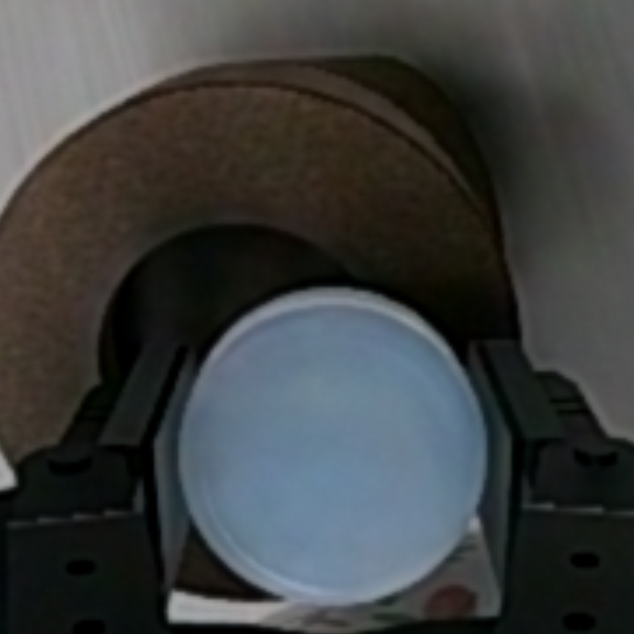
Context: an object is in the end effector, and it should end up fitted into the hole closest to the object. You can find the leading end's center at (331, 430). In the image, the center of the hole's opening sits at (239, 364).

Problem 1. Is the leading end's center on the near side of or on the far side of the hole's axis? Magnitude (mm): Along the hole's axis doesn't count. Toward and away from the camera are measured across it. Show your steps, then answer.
Leading end at (331, 430), hole at (239, 364)
Gap along the axis ≈ 8.9 mm
Pushed straight in, it lands at (332, 406)
Its miss has a component of 28.6 px to the far side
Scale that way ≈ 6.18 px/mm
Offset = 28.6 / 6.18 = 4.6 mm
=> far side, 4.6 mm
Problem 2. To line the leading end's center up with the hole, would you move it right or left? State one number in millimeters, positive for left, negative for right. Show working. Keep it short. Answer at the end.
Leading end at (331, 430), hole at (239, 364)
Gap along the axis ≈ 8.9 mm
Pushed straight in, it lands at (332, 406)
Its miss has a component of 97.8 px right
Scale that way ≈ 6.67 px/mm
Offset = 97.8 / 6.67 = 14.7 mm
=> +14.7
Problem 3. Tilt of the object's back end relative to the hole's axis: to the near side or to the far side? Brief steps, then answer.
Leading end at (331, 430)
20 mm back along its center line: (333, 463)
If it were straight, that would be at (330, 493)
The difference has a component of 28.7 px to the near side
At about 7.09 px/mm, that's 28.7 / 7.09 = 4.0 mm
Its back end leans asin(4.0 / 20) = 12° that way, so its leading end points to the far side
=> near side
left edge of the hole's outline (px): (97, 343)
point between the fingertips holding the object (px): (332, 420)
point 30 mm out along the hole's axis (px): (217, 447)
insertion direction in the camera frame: [0.02, -0.23, 0.97]
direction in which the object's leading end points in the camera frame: [0.00, -0.03, 1.00]
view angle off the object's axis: 12°
